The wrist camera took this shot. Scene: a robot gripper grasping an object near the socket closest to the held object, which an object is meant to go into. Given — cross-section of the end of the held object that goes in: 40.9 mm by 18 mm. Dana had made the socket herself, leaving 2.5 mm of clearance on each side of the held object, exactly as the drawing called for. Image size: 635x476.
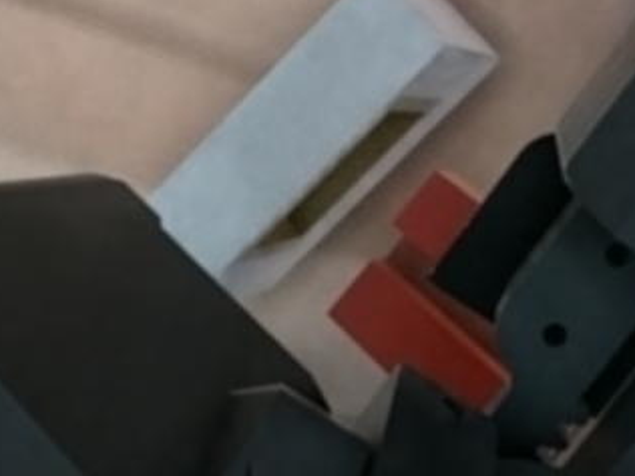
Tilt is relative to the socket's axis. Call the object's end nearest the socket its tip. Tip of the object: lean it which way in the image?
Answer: Right
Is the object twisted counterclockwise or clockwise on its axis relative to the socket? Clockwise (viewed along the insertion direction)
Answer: Clockwise
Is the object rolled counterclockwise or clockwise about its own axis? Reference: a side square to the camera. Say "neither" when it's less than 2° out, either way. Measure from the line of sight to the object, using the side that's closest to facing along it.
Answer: Counterclockwise
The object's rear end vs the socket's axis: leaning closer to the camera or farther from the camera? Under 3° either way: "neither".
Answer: Closer
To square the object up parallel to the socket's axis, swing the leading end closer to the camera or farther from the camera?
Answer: Closer
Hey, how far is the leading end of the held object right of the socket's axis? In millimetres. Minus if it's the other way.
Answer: -0.2
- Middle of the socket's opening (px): (342, 178)
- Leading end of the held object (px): (391, 238)
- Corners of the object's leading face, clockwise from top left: (434, 168), (454, 172), (352, 302), (322, 310)
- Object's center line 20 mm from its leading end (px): (456, 294)
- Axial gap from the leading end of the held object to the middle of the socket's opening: 18.4 mm
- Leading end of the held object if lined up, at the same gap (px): (392, 237)
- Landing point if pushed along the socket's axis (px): (342, 179)
